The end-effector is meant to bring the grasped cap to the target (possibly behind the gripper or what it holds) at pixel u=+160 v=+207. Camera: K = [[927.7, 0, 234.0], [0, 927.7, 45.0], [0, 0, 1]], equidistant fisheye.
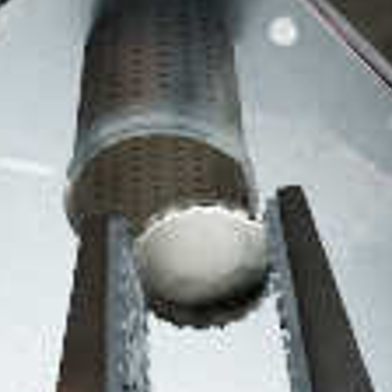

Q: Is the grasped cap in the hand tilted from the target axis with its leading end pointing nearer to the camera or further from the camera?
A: further
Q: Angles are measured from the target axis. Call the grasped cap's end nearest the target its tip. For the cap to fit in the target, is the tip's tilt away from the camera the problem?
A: Yes
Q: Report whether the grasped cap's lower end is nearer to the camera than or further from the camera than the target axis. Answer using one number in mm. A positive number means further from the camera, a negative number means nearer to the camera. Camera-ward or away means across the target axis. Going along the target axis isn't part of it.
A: 1.4
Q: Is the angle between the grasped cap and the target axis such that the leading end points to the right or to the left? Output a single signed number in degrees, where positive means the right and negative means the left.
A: 0
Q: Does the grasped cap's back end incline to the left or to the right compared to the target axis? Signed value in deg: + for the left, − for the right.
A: 0
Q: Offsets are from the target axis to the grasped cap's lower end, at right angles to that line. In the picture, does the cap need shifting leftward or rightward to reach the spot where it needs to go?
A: It needs shifting leftward.
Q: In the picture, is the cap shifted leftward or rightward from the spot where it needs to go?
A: It's shifted rightward.
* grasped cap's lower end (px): (202, 251)
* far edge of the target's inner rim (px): (164, 271)
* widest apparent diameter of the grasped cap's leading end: 136 px
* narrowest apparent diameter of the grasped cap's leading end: 107 px
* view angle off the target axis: 43°
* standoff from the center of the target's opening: 10.8 mm
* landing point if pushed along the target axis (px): (199, 211)
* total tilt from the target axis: 8°
